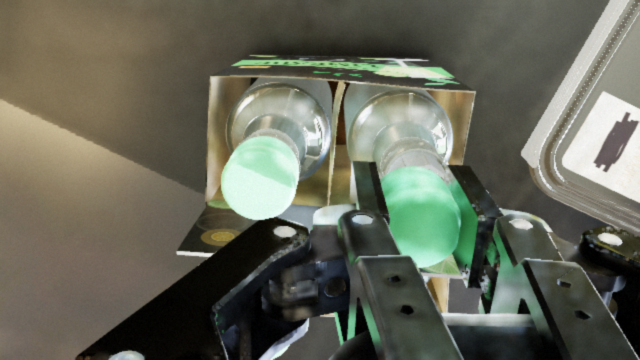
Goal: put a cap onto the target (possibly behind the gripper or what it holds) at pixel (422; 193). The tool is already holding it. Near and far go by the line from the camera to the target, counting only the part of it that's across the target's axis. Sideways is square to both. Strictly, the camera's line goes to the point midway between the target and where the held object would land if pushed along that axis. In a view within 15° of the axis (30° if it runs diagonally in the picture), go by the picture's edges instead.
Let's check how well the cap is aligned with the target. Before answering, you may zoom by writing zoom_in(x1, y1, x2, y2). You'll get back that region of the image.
zoom_in(360, 100, 550, 290)
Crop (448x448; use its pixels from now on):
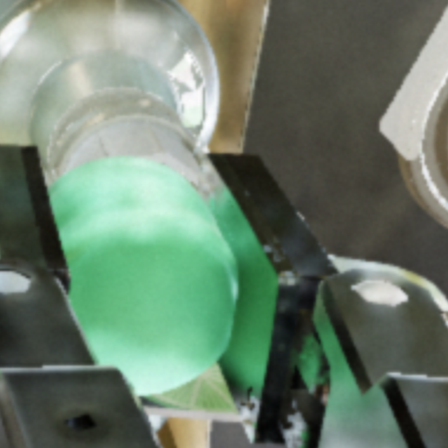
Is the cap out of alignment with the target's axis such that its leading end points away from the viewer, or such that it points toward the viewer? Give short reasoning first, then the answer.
If it were straight, the cap would be seen about 23° from end-on
It's seen about 29° from end-on
Its tail end leans 29 - 23 = 6° away from the viewer, so its leading end points toward the viewer
Answer: Toward
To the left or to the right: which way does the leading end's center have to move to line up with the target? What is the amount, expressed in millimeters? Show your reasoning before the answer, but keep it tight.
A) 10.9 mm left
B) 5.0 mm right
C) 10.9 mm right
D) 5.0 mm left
Leading end at [115, 242], target at [146, 219]
Gap along the axis ≈ 12.7 mm
Pushed straight on, it lands at [104, 209]
Its miss has a component of 35.8 px to the left
Scale that way ≈ 7.1 px/mm
Offset = 35.8 / 7.1 = 5.0 mm
Answer: B
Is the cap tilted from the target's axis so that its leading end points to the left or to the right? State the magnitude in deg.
0 degrees
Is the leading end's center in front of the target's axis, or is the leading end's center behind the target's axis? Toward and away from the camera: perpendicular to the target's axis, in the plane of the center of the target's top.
In front
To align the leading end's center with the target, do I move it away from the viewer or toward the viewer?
Away
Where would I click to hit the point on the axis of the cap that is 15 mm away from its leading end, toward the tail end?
[136, 297]
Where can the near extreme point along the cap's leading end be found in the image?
[83, 162]
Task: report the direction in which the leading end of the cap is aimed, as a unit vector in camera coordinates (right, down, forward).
[-0.02, -0.42, 0.91]
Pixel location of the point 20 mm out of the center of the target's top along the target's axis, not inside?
[170, 273]
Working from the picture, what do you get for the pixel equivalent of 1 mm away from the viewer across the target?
6.5
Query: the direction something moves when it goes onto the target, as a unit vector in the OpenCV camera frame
[0.03, -0.32, 0.95]
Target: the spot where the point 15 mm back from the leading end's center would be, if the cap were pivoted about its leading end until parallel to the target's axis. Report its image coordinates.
[131, 287]
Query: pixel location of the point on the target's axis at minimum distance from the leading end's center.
[161, 252]
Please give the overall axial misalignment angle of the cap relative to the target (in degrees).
6 degrees
